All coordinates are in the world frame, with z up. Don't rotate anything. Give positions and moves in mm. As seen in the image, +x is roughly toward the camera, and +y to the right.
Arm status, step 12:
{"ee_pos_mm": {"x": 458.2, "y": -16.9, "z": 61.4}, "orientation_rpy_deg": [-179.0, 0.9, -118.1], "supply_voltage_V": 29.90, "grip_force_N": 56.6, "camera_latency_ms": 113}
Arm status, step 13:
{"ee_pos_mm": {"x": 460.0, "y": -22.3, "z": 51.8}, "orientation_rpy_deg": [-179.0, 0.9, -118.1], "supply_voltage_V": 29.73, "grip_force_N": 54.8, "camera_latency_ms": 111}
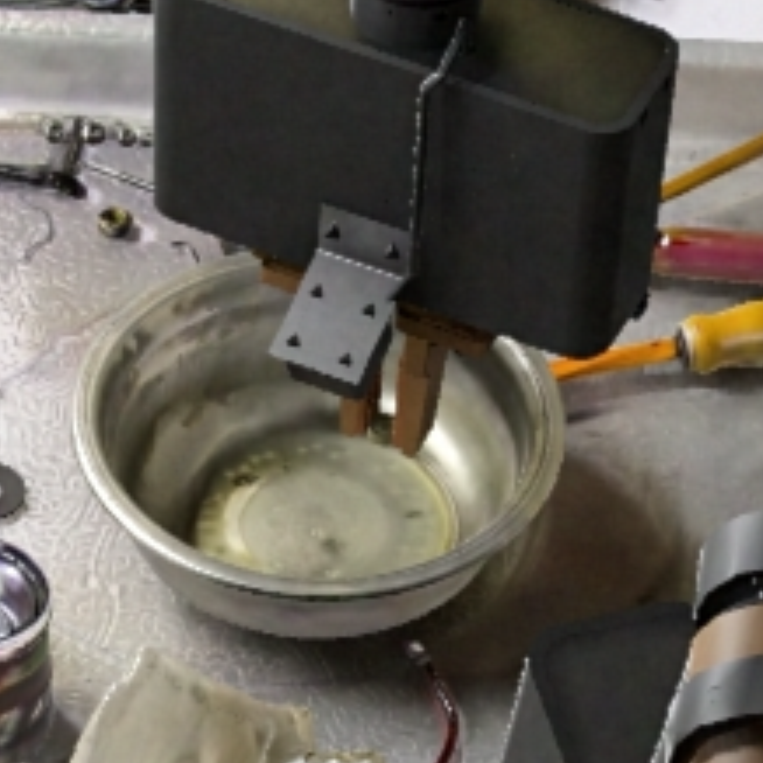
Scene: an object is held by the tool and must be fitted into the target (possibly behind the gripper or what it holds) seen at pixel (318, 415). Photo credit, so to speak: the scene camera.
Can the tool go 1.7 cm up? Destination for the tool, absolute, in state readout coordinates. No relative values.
{"x": 460.0, "y": -22.3, "z": 68.8}

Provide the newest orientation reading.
[-179.0, 0.9, -118.1]

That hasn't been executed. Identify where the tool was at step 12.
{"x": 458.2, "y": -16.9, "z": 61.4}
